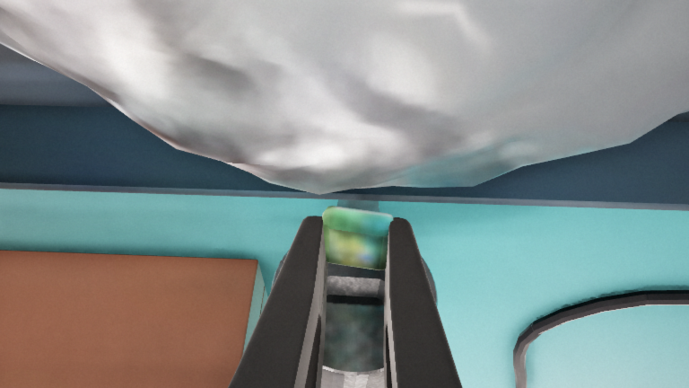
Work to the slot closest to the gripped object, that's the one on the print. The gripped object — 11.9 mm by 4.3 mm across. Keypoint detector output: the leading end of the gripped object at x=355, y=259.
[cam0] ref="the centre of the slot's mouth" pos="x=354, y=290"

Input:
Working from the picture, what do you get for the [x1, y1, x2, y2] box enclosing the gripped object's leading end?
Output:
[322, 246, 388, 273]
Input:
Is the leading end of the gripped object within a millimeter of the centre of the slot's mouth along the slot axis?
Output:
no
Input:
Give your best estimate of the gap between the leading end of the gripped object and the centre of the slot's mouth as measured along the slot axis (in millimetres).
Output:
13.4 mm
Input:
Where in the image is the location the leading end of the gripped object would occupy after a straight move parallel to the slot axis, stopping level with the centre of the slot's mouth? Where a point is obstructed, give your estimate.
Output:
x=351, y=294
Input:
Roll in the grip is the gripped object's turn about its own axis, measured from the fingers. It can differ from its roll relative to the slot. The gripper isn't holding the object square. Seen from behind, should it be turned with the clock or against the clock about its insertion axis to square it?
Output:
It should be turned against the clock.
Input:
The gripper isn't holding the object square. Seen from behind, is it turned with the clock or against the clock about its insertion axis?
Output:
It's turned with the clock.
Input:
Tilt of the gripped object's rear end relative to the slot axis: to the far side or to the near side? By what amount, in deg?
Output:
0 deg
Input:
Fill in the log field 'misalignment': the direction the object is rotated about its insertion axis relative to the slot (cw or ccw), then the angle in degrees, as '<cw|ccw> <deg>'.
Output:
cw 6
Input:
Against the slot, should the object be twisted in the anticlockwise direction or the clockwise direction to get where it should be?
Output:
anticlockwise
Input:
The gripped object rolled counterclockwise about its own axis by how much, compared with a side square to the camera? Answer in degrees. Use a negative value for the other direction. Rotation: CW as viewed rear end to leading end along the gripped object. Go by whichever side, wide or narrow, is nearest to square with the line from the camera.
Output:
-5
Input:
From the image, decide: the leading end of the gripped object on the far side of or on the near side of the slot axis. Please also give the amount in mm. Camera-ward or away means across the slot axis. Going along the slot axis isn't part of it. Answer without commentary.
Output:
near side, 0.9 mm
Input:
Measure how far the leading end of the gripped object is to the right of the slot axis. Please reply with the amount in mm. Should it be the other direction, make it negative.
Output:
-0.5
